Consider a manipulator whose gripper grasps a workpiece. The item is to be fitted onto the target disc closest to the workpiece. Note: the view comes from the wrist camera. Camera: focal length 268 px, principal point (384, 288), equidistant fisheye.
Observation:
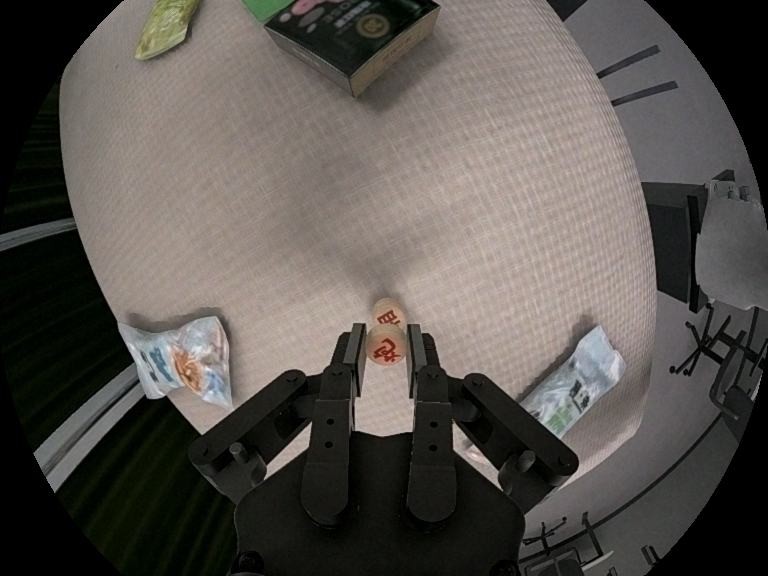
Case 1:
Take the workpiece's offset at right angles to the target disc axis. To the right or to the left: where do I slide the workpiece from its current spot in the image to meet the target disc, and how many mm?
To the right, 1.5 mm
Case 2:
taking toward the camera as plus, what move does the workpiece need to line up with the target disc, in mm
-5.0 mm
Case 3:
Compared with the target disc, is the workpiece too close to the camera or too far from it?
Too close
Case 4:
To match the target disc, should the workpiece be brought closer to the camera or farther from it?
Farther
